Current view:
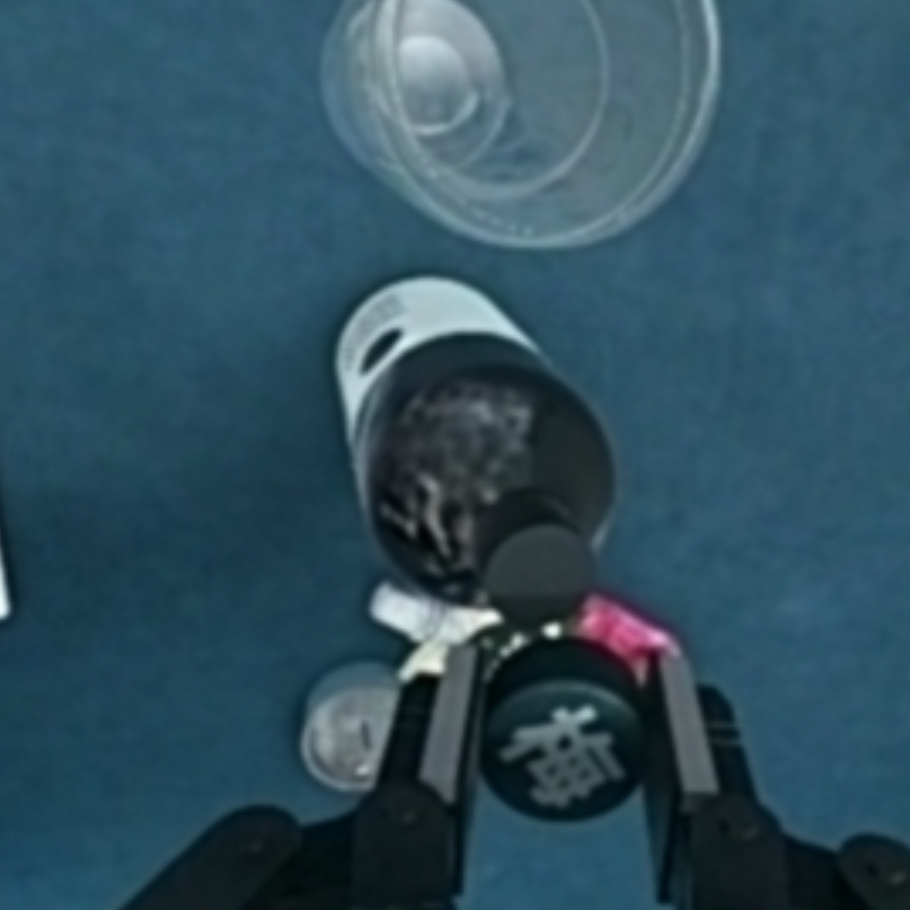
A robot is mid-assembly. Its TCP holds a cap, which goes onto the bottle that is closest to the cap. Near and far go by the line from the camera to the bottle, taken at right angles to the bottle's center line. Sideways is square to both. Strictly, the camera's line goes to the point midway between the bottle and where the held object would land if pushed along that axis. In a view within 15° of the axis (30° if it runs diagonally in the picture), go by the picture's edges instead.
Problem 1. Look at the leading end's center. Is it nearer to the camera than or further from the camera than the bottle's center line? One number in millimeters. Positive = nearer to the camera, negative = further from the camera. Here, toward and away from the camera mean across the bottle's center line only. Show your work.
Leading end at (563, 704), bottle at (541, 578)
Gap along the axis ≈ 28.0 mm
Pushed straight on, it lands at (527, 627)
Its miss has a component of 37.4 px further from the camera
Scale that way ≈ 4.08 px/mm
Offset = 37.4 / 4.08 = 9.2 mm
Answer: -9.2
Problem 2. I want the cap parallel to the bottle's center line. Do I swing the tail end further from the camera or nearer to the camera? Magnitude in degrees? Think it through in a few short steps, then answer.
Leading end at (563, 704)
10 mm back along its center line: (563, 738)
If it were straight, that would be at (578, 737)
The difference has a component of 4.7 px nearer to the camera
At about 4.54 px/mm, that's 4.7 / 4.54 = 1.0 mm
Its tail end leans asin(1.0 / 10) = 6° that way, so its leading end points further from the camera
Answer: 6° further
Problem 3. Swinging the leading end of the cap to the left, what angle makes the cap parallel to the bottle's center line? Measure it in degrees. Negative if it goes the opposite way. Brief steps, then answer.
Leading end at (563, 704)
10 mm back along its center line: (563, 738)
If it were straight, that would be at (578, 737)
The difference has a component of 13.9 px to the left
At about 5.81 px/mm, that's 13.9 / 5.81 = 2.4 mm
Its tail end leans asin(2.4 / 10) = 14° that way, so its leading end points to the right
Answer: 14
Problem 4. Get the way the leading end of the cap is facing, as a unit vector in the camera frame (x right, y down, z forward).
[-0.01, -0.36, 0.93]
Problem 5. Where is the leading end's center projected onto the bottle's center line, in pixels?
(579, 649)
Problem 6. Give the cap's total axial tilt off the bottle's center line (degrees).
15
